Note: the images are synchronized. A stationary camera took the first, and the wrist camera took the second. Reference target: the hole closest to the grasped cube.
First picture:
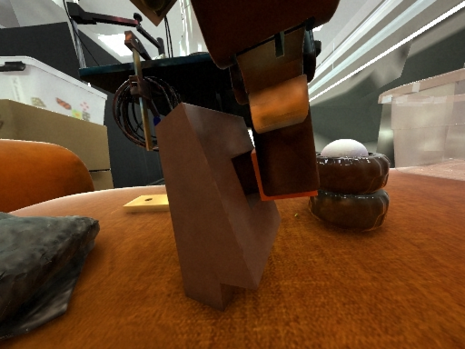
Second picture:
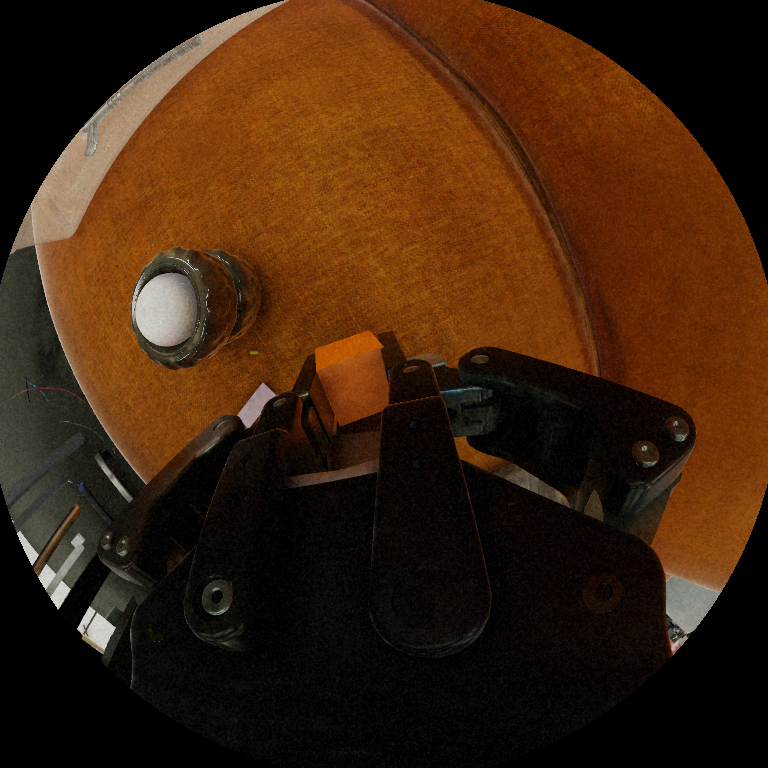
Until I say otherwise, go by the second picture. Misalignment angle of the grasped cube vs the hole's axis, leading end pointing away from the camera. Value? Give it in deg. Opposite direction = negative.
-10

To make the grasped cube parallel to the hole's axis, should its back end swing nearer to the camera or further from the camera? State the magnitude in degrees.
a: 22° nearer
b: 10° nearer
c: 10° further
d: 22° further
b

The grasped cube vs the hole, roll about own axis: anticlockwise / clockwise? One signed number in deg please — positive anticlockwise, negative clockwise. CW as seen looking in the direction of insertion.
10

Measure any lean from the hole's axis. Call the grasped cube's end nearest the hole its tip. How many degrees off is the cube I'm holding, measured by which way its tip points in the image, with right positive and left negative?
12°

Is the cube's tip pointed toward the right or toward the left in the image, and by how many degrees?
Toward the right, 12°
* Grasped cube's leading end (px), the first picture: [258, 170]
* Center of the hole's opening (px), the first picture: [251, 175]
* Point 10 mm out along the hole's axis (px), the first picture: [266, 171]
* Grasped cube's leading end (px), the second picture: [364, 401]
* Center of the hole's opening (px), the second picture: [364, 408]
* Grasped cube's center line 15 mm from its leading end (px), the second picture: [353, 370]
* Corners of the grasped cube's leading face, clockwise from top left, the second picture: [333, 397], [384, 379], [400, 404], [339, 426]
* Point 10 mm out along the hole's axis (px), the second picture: [362, 390]
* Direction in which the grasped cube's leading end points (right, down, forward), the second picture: [0.25, 0.85, 0.47]
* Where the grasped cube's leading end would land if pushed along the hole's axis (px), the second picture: [364, 410]
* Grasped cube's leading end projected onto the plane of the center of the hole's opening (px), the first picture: [249, 173]
